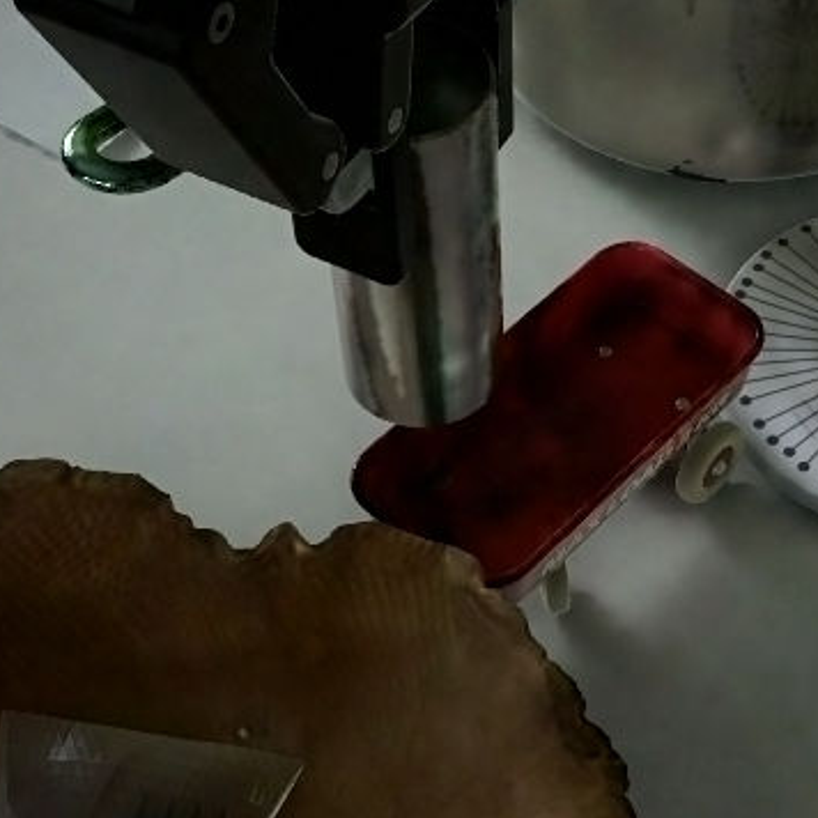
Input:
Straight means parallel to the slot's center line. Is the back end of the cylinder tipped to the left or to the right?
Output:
right
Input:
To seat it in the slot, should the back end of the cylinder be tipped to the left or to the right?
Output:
left
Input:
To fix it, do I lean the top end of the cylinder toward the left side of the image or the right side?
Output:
Left side
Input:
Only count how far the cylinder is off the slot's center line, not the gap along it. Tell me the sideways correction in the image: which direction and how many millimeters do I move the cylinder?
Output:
Right, 29.0 mm
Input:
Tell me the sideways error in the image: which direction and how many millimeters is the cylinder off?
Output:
Left, 29.0 mm
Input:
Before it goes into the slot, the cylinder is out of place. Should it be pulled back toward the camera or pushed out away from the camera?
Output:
Pushed out
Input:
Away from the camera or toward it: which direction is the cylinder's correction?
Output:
Away from the camera.
